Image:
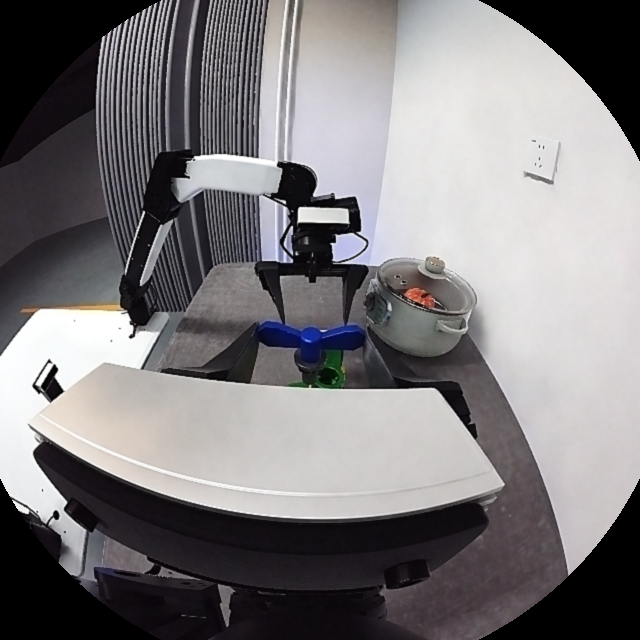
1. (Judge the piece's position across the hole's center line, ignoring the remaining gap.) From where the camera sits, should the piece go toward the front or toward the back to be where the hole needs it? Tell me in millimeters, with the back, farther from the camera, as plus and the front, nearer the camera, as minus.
+19 mm
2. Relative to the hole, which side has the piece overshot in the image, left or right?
Left
